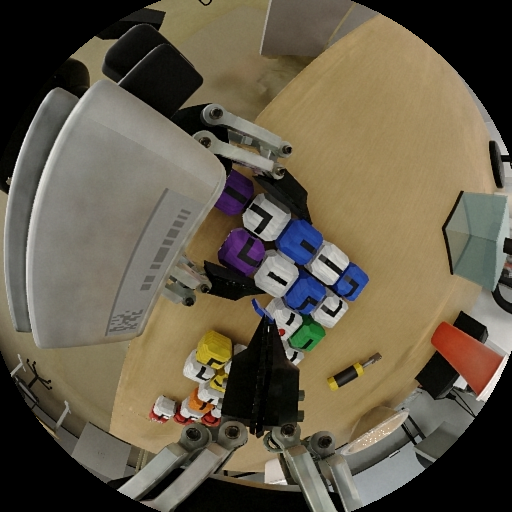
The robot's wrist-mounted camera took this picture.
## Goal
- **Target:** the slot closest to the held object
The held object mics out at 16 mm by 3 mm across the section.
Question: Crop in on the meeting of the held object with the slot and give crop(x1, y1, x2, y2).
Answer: crop(200, 260, 300, 360)
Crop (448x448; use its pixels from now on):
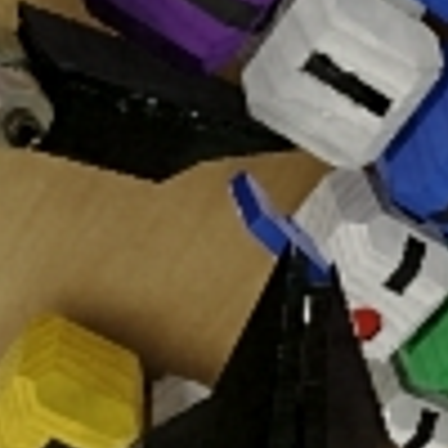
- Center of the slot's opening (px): (349, 86)
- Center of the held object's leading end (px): (267, 204)
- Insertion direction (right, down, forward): [-0.09, -0.24, 0.97]
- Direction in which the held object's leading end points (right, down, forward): [-0.15, -0.08, 0.99]
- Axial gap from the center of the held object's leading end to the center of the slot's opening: 10.0 mm
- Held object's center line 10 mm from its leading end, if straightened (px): (274, 237)
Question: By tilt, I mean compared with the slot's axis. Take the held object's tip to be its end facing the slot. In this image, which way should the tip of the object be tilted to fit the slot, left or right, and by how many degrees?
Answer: Right, 6 degrees
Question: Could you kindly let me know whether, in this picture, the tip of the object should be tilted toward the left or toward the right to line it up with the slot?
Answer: The tip should be tilted toward the right.
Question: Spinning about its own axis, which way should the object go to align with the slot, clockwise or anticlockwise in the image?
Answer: It should go anticlockwise.
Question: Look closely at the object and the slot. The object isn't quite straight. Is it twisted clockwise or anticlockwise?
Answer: clockwise
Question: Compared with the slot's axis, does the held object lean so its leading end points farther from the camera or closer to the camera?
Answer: Farther
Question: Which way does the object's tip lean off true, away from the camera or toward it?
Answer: Away
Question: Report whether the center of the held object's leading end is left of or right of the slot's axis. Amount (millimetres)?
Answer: 18.8 mm left
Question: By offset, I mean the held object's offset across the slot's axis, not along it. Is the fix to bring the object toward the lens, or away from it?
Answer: Toward the lens, 9.9 mm.
